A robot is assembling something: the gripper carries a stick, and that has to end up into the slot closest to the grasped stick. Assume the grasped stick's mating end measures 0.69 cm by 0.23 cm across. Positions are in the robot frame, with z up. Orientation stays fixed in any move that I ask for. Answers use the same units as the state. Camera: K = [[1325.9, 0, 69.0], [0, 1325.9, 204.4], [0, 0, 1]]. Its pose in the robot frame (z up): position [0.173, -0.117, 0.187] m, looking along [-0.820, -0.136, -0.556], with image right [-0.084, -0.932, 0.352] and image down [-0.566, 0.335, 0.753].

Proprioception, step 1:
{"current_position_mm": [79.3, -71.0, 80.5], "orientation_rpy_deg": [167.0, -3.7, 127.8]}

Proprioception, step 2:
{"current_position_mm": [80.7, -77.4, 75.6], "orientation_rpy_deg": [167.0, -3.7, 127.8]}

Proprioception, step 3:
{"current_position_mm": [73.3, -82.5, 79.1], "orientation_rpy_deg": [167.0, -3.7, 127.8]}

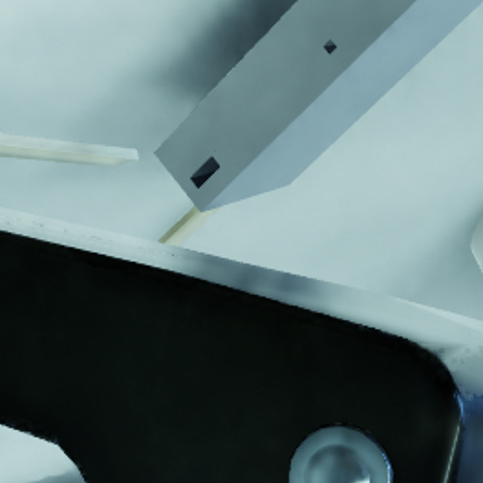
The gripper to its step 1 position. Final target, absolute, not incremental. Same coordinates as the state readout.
[79.3, -71.0, 80.5]
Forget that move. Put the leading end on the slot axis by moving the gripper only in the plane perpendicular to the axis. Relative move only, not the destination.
[-5.1, 2.2, 4.6]
